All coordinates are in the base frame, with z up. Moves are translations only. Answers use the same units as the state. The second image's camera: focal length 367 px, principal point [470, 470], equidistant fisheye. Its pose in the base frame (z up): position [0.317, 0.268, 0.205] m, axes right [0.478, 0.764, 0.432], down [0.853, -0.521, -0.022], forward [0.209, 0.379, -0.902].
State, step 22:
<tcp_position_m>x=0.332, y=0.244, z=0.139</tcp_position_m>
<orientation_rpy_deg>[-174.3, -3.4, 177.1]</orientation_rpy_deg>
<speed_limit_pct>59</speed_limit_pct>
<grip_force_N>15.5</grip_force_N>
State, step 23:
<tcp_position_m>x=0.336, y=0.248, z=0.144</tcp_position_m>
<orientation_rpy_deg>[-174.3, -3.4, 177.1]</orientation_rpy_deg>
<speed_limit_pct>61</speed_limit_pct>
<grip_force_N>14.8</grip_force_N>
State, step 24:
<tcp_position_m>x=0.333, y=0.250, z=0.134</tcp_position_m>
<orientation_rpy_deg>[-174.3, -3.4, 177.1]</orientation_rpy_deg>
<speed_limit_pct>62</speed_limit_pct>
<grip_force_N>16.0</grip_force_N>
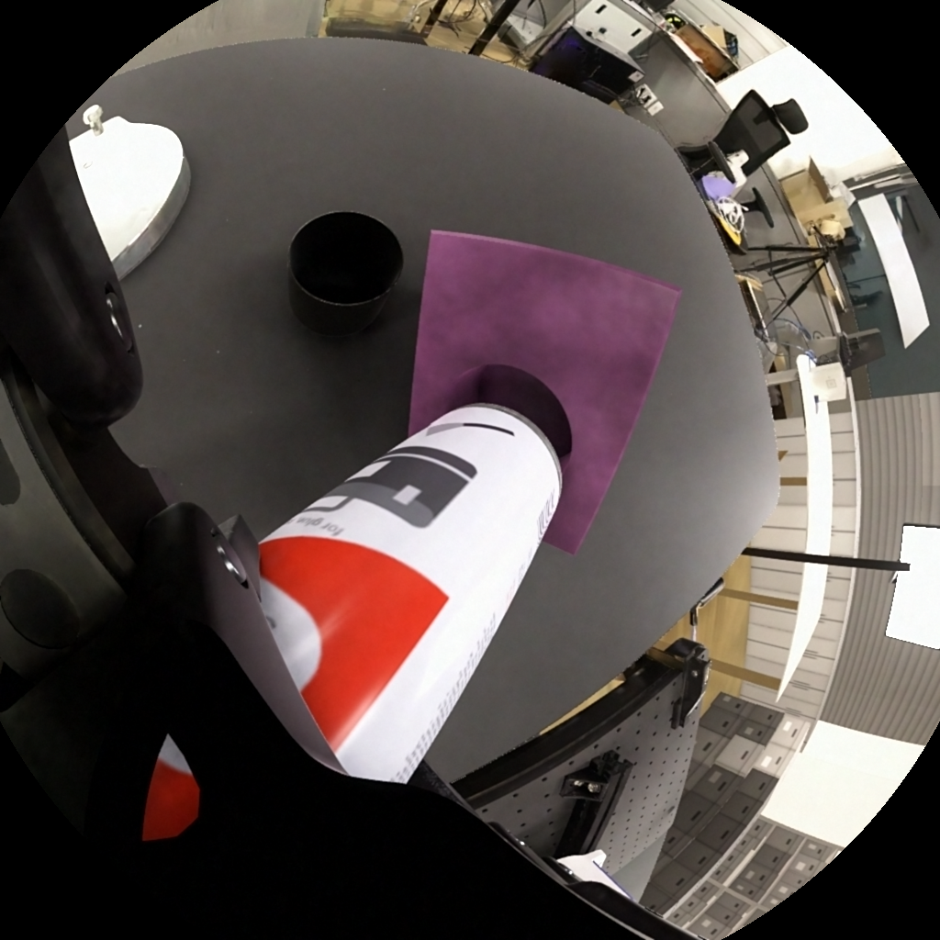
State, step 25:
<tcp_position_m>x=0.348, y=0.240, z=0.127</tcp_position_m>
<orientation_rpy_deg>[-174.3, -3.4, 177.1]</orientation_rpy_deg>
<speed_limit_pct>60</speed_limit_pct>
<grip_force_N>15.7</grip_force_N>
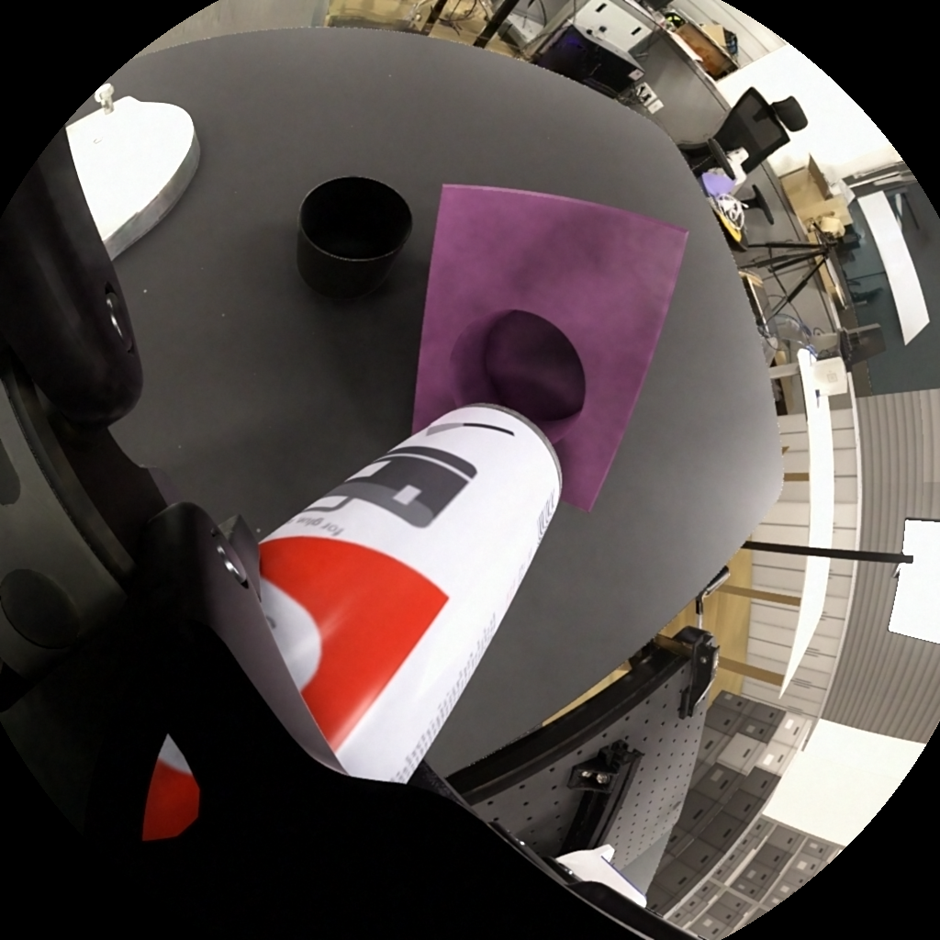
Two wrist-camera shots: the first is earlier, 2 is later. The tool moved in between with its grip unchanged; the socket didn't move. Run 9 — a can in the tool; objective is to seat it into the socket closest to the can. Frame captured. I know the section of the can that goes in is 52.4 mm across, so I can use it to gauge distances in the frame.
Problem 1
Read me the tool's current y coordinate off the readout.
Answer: 0.240 m
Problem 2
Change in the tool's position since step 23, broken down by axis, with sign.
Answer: x=0.012, y=-0.008, z=-0.017
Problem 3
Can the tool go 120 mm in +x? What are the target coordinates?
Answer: x=0.468, y=0.240, z=0.127
